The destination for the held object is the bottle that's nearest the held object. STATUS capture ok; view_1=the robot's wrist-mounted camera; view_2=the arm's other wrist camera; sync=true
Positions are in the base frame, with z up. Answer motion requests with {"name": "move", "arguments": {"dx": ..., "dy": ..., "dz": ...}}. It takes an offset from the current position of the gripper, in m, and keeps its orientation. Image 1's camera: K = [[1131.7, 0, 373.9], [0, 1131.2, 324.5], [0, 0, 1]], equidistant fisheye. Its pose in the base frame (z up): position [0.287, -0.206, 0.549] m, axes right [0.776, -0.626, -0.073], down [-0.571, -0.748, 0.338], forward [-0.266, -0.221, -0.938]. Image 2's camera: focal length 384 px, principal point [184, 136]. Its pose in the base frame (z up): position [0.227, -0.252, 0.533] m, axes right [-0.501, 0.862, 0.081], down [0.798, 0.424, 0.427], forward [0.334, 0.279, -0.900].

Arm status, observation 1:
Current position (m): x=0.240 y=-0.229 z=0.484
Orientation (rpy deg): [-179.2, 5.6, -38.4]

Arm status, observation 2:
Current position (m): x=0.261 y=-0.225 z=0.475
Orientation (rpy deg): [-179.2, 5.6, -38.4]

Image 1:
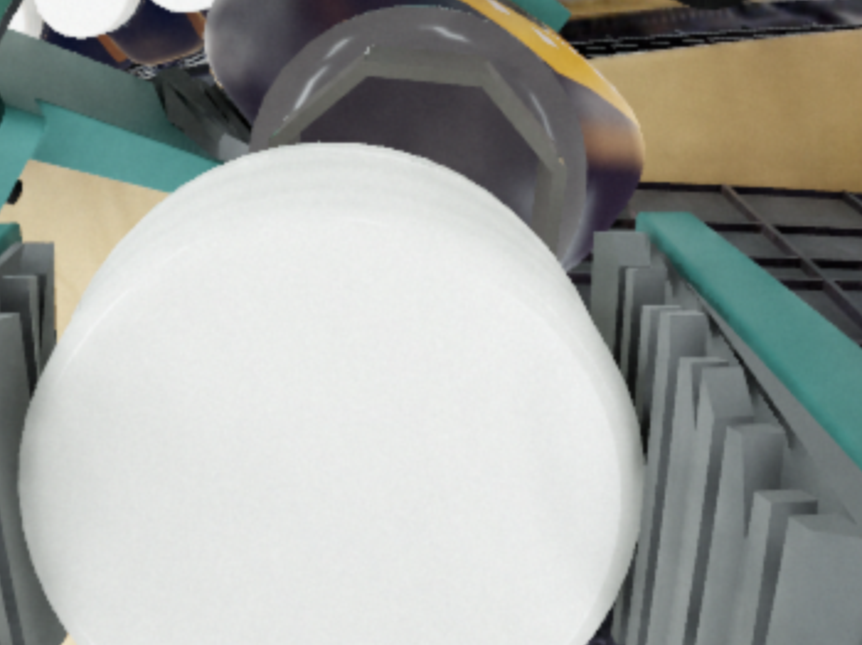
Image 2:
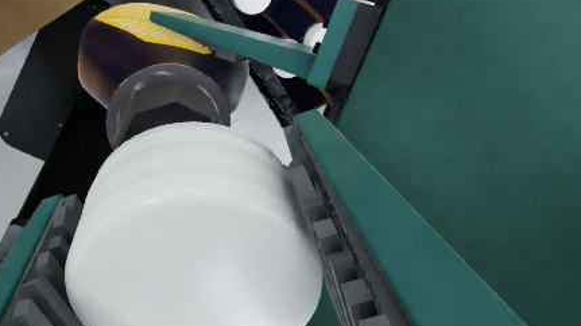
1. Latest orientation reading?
[-179.2, 5.6, -38.4]
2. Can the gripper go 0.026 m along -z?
{"name": "move", "arguments": {"dx": 0.000, "dy": 0.000, "dz": -0.026}}
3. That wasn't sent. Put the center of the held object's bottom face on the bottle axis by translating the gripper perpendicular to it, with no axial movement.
{"name": "move", "arguments": {"dx": 0.006, "dy": 0.001, "dz": 0.000}}
